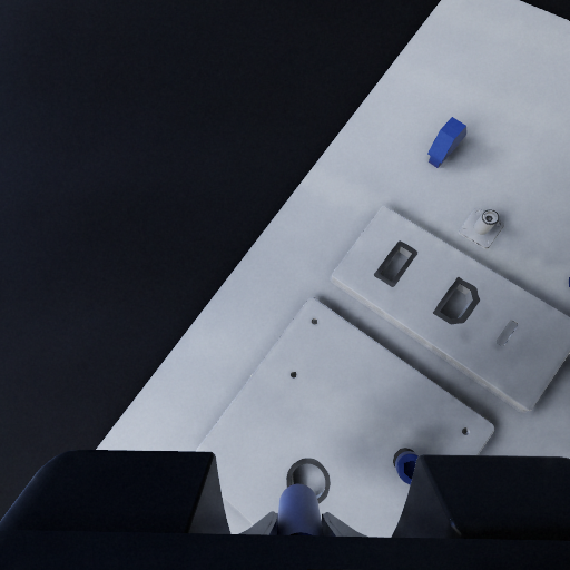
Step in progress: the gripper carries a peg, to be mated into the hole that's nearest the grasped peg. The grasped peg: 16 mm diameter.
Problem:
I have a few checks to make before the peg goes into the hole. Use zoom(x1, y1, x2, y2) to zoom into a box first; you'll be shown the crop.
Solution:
zoom(230, 430, 360, 560)
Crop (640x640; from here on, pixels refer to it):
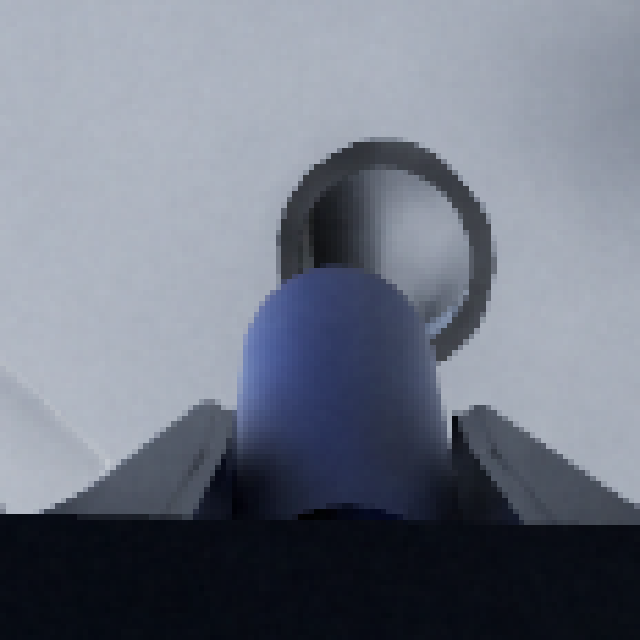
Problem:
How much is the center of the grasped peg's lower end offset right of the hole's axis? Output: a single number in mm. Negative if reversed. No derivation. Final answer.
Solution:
-0.1
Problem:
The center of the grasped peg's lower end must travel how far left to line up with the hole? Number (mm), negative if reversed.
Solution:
-0.1
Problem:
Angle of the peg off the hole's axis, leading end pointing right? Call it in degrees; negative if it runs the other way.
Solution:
-8
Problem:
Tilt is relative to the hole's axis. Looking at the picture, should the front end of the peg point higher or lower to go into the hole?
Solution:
lower
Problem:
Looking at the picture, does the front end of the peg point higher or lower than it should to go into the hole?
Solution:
higher
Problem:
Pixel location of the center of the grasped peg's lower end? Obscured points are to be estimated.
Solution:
[337, 366]
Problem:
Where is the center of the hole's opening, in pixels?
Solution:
[385, 258]
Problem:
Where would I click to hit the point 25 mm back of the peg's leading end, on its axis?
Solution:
[342, 489]
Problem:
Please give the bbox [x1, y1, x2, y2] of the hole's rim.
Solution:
[300, 166, 471, 351]
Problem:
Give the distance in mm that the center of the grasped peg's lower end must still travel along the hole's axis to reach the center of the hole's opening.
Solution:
Can't tell exactly from nearly end-on: roughly 22 to 46 mm. A look from the side would settle it.
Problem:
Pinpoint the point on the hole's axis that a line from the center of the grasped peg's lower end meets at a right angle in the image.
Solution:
[338, 358]
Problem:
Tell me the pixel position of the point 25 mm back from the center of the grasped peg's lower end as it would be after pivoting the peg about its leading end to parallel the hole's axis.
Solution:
[292, 464]
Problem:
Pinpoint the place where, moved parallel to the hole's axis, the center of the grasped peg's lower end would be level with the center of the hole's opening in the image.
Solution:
[384, 265]
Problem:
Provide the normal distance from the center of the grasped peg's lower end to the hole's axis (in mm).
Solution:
0.6 mm
